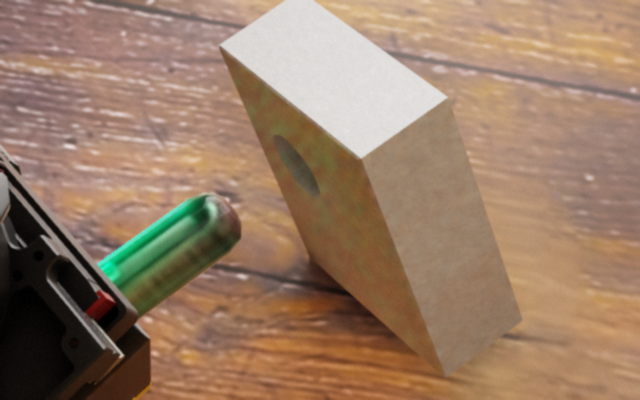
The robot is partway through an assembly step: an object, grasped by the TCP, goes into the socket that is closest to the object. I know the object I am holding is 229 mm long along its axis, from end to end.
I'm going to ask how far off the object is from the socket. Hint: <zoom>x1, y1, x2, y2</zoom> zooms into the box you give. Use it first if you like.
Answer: <zoom>110, 50, 400, 340</zoom>
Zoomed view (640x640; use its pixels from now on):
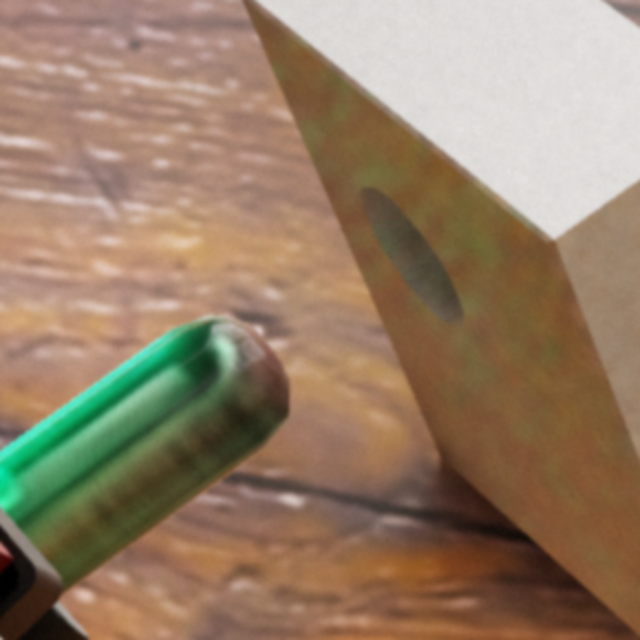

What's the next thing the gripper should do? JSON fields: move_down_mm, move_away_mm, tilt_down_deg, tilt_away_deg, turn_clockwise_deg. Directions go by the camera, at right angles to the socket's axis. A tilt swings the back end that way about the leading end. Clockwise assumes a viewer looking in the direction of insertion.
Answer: {"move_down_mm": 0.5, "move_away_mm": -0.5, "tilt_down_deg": -1, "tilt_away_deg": 1, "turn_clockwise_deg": 0}

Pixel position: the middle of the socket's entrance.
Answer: (412, 256)

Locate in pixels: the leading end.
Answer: (268, 352)

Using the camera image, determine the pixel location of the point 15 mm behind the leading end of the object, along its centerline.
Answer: (171, 422)

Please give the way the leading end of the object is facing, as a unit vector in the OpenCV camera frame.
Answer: [0.78, -0.57, 0.26]

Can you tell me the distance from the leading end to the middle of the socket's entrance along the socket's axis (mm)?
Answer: 21.8

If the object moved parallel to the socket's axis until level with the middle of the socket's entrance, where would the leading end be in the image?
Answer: (409, 254)
